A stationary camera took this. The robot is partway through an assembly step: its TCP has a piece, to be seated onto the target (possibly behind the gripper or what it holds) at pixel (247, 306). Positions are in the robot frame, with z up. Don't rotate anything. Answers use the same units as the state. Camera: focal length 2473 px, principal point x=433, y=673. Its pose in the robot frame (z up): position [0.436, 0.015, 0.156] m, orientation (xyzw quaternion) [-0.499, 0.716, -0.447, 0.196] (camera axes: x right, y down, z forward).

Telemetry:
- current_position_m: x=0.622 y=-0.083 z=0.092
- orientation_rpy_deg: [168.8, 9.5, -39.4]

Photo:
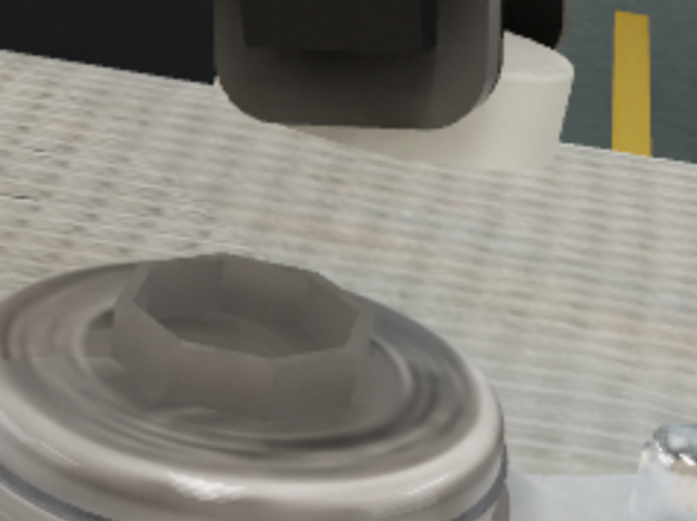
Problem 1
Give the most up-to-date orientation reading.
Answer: [168.8, 9.5, -39.4]

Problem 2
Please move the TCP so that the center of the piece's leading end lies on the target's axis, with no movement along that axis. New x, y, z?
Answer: x=0.633 y=-0.077 z=0.092

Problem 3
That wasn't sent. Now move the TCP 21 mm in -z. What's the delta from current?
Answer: x=0.000 y=0.000 z=-0.021
